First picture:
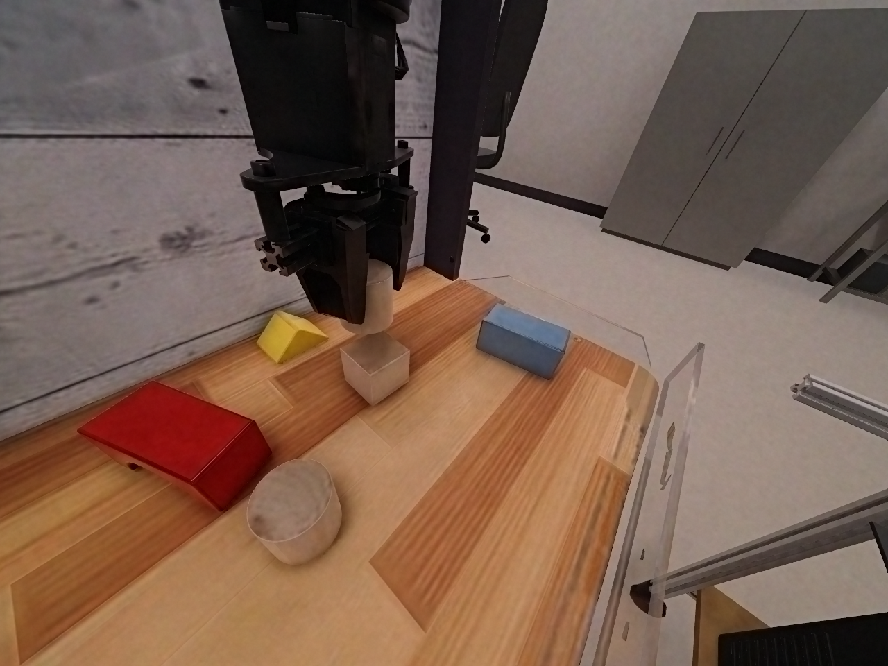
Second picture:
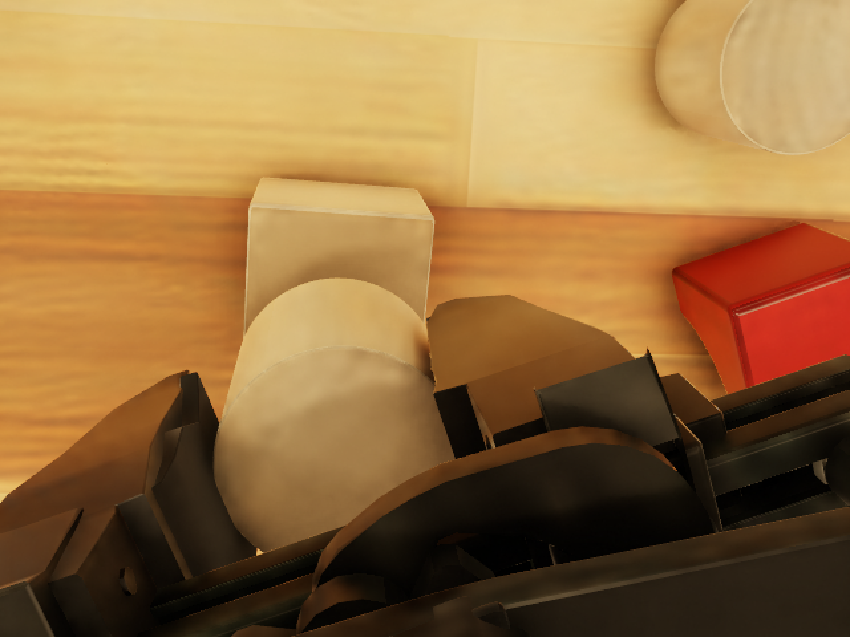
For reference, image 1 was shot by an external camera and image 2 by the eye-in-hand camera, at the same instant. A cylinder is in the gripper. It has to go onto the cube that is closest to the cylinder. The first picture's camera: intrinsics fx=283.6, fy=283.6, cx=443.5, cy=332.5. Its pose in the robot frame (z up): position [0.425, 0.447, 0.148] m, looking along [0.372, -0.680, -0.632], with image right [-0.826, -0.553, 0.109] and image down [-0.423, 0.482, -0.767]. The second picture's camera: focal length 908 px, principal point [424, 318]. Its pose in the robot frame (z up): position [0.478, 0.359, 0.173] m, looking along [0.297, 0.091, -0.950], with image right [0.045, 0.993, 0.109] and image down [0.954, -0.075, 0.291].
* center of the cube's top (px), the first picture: [375, 348]
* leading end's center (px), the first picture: [367, 318]
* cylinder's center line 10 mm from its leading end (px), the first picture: [365, 303]
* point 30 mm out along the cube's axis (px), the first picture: [372, 307]
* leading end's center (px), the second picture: [338, 373]
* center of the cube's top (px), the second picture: [337, 298]
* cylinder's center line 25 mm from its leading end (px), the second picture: [340, 447]
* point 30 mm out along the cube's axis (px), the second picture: [341, 359]
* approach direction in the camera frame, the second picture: [-0.11, -0.29, 0.95]
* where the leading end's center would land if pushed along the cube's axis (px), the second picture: [336, 332]
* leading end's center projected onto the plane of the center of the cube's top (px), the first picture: [369, 344]
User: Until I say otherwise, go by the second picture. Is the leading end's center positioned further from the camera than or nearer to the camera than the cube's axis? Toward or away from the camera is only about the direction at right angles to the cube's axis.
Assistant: further
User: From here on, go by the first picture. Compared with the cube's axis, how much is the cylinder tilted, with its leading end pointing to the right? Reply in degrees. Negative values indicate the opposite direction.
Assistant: 0
